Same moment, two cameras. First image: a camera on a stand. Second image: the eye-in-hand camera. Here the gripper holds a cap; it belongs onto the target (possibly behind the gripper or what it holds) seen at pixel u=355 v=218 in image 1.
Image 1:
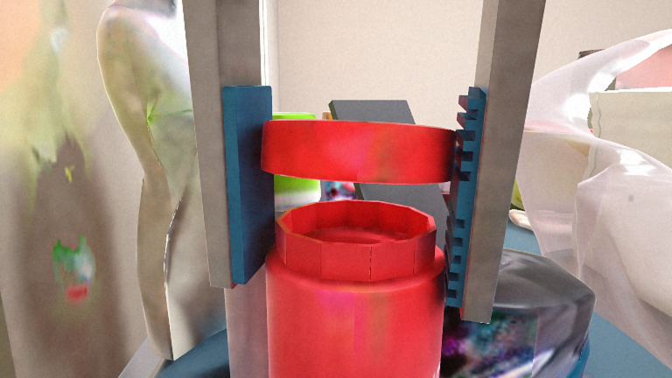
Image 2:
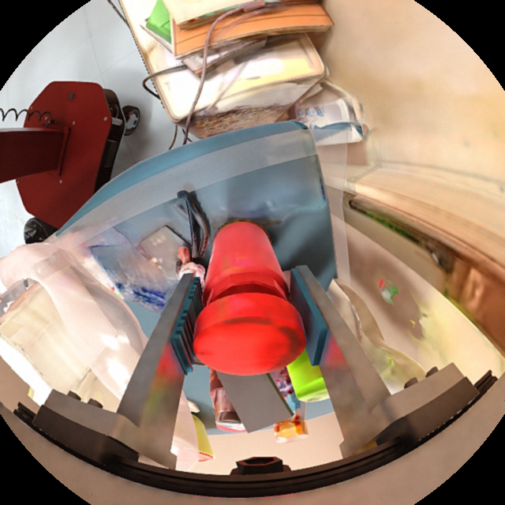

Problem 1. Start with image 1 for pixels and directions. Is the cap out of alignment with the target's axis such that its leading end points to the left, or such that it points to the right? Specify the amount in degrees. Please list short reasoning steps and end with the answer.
Leading end at [356, 174]
10 mm back along its center line: [358, 134]
If it were straight, that would be at [356, 134]
The difference has a component of 1.6 px to the right
At about 4.05 px/mm, that's 1.6 / 4.05 = 0.4 mm
Its back end leans asin(0.4 / 10) = 2° that way, so its leading end points to the left
Final answer: left, 2°
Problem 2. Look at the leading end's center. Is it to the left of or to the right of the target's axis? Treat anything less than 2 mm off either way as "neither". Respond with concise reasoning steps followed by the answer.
Leading end at [356, 174], target at [355, 218]
Gap along the axis ≈ 12.0 mm
Pushed straight on, it lands at [355, 220]
Its miss has a component of 0.6 px to the left
Scale that way ≈ 3.85 px/mm
Offset = 0.6 / 3.85 = 0.2 mm
Final answer: neither
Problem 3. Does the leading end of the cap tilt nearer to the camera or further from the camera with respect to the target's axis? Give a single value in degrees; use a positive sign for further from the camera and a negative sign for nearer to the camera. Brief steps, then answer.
If it were straight, the cap would be seen about 80° from end-on
It's seen about 86° from end-on
Its back end leans 86 - 80 = 6° further from the camera, so its leading end points nearer to the camera
Final answer: -6
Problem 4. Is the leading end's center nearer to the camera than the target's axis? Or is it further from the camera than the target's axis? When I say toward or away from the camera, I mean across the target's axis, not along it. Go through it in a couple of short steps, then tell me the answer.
Image 1: leading end at [356, 174], target at [355, 218]
Image 2: leading end at [248, 330], target at [247, 315]
Let g be the gap along the axis, d the offset away from image 1's camera, and s the offset to the right in image 1
s ≈ -0.1 mm
In image 1 it looks 11.1 mm out along the axis: 0.96 g + 0.29 d = 11.1
In image 2 it looks 6.8 mm out along the axis: 0.67 g + 0.73 d + 0.11 s = 6.8
Solving: g = 12.1 mm, d = -1.8 mm
Final answer: nearer
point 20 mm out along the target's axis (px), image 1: [357, 142]
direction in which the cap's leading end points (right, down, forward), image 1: [-0.05, 0.99, 0.11]
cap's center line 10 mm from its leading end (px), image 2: [250, 349]
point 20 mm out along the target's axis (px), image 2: [250, 346]
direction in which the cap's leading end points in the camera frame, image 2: [-0.06, -0.51, 0.86]
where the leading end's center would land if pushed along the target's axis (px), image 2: [247, 312]
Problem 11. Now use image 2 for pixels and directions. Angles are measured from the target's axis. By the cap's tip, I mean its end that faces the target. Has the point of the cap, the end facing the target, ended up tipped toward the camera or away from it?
Toward the camera
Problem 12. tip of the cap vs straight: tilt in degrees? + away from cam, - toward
-6°
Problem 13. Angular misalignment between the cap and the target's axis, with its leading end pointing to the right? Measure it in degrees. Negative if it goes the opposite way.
+1
